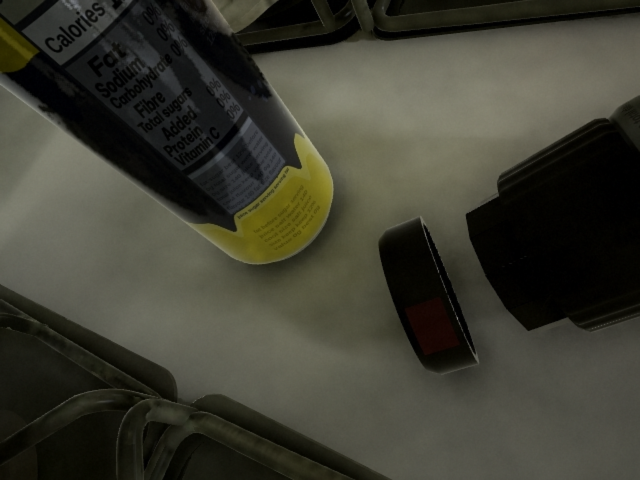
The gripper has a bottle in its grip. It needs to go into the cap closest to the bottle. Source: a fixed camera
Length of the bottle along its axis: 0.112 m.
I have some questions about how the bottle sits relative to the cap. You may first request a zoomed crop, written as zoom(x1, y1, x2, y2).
zoom(340, 150, 640, 450)
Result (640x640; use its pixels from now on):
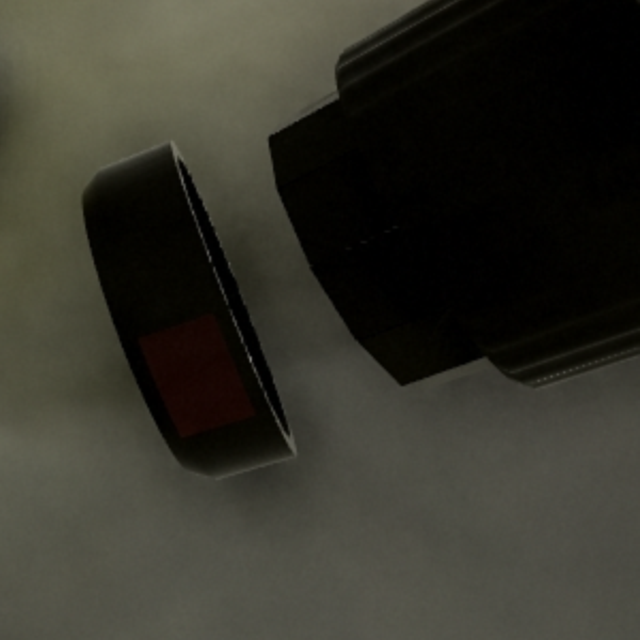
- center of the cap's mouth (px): [232, 292]
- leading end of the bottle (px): [350, 250]
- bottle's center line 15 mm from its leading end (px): [475, 193]
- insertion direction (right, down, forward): [-0.89, 0.36, 0.27]
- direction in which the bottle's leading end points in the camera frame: [-0.71, 0.45, 0.54]
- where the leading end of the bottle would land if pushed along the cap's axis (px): [232, 290]

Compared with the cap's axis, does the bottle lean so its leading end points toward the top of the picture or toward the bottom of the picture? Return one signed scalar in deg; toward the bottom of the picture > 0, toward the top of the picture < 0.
5

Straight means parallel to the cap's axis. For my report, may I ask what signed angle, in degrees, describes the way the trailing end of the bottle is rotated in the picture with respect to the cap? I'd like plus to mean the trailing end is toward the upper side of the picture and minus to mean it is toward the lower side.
+5°

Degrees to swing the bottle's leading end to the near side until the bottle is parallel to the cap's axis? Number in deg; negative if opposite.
19

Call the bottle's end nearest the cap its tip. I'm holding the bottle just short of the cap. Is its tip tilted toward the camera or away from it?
Away from the camera.

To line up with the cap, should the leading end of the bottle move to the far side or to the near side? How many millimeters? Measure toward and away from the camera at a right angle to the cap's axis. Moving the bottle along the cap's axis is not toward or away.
Hard to tell from this view: somewhere between 12.0 mm to the near side and 11.0 mm to the far side. A closer look or another angle would help.

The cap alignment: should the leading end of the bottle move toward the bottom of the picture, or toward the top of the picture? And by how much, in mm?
0.2 mm down
